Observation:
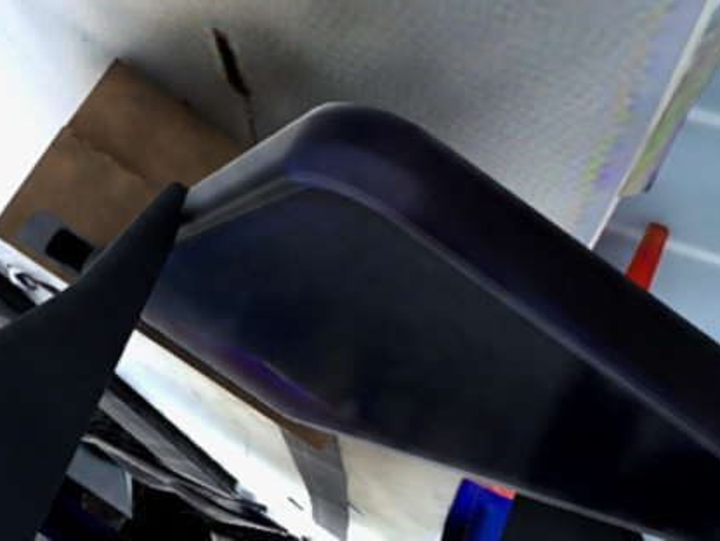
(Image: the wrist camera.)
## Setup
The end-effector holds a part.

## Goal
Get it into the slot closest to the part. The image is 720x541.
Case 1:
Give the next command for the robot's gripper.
Tilt the part's tail end 6° left and 11° down in the image, pivoting on its leading end. Move the part 9.0 mm left and 6.7 mm up in the image. Then push it straight in.
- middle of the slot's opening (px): (160, 311)
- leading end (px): (191, 335)
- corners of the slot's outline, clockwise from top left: (60, 224), (273, 369), (256, 396), (41, 251)
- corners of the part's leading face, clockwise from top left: (103, 256), (292, 388), (279, 414), (87, 281)
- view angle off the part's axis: 16°
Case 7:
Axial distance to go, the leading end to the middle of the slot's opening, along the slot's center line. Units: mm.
Hard to tell from nearly end-on: about 0 to 9 mm. A look from the side would settle it.
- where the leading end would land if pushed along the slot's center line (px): (189, 333)
